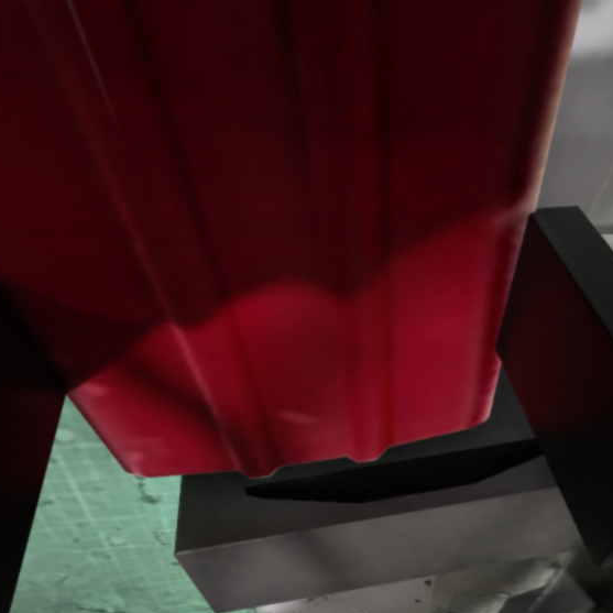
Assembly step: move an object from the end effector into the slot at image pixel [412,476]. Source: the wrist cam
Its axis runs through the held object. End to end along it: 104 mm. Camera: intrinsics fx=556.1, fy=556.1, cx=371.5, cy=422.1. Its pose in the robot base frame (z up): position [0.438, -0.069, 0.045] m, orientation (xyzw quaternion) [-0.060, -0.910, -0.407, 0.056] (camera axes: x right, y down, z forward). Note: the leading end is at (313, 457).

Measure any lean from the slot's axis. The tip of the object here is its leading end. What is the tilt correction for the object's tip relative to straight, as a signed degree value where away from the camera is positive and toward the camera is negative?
-6°
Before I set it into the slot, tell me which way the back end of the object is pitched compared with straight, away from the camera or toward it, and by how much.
Toward the camera by 6°
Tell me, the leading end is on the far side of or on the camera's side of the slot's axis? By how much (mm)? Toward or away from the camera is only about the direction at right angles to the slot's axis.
Camera's side, 2.1 mm
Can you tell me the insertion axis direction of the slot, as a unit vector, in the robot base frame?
[-0.01, 1.00, 0.00]
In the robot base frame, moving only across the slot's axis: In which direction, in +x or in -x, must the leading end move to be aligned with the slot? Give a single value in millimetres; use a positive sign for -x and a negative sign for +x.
17.4
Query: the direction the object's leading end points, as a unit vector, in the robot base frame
[0.01, 1.00, -0.10]
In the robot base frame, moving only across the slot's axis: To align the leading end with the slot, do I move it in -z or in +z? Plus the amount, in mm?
-z, 1.5 mm
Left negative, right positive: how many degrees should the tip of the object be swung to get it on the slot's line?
2°
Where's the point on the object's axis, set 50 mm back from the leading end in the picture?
(251, 187)
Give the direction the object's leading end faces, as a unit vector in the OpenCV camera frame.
[0.04, 0.59, 0.81]
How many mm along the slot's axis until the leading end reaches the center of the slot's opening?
12.4 mm
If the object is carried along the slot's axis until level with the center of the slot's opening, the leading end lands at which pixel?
(323, 497)
